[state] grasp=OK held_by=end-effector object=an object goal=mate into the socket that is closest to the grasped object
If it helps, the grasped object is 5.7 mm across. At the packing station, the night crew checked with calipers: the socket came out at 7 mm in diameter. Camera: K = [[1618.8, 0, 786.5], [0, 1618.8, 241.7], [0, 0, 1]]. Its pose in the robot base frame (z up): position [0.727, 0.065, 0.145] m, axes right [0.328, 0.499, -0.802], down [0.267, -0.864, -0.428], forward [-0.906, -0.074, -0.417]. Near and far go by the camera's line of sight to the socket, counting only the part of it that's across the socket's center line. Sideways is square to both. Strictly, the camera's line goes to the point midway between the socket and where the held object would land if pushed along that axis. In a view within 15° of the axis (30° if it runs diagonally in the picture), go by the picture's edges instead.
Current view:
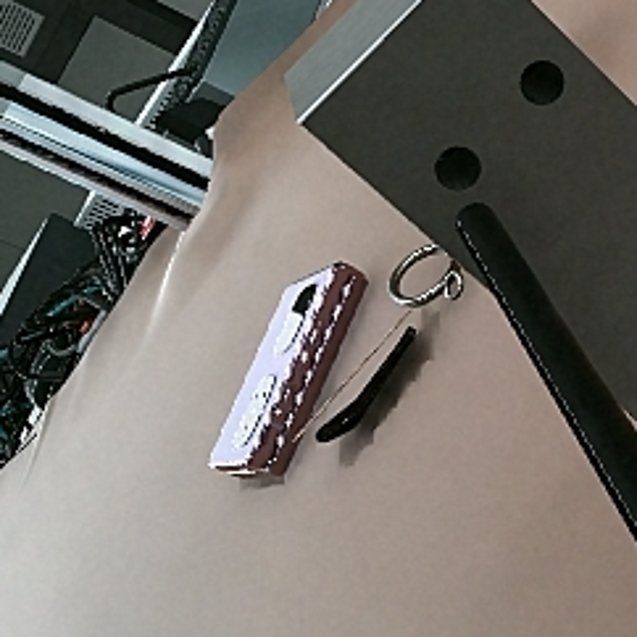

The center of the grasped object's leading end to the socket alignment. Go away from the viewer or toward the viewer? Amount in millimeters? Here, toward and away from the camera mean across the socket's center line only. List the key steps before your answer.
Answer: Leading end at (475, 222), socket at (458, 168)
Gap along the axis ≈ 26.3 mm
Pushed straight in, it lands at (449, 178)
Its miss has a component of 4.3 px away from the viewer
Scale that way ≈ 6.33 px/mm
Offset = 4.3 / 6.33 = 0.7 mm
Answer: toward, 0.7 mm

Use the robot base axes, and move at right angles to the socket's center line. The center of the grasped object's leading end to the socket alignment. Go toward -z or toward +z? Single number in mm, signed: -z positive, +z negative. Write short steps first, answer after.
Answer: Move to the right ≈ 1.9 mm, along [0.00, 0.86, -0.51]
Move away from the viewer ≈ -0.7 mm, along [0.00, -0.51, -0.86]
z: 1.9 × -0.51 + -0.7 × -0.86 = -0.4 mm
Answer: 0.4

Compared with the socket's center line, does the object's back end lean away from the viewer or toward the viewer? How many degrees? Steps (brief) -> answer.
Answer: If it were straight, the object would be seen about 17° from end-on
It's seen about 24° from end-on
Its back end leans 24 - 17 = 7° away from the viewer, so its leading end points toward the viewer
Answer: away, 7°

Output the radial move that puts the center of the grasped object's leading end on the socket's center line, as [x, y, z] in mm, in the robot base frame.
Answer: [0.0, 2.0, -0.4]

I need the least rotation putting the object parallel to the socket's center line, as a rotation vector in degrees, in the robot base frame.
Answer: [0, -6, 3]

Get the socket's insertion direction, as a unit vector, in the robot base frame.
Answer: [-1.00, 0.00, 0.00]
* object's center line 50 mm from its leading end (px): (570, 375)
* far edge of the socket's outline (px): (469, 187)
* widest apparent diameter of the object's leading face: 42 px
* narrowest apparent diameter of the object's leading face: 38 px
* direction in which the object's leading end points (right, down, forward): [-0.38, -0.36, 0.86]
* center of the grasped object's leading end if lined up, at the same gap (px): (485, 211)
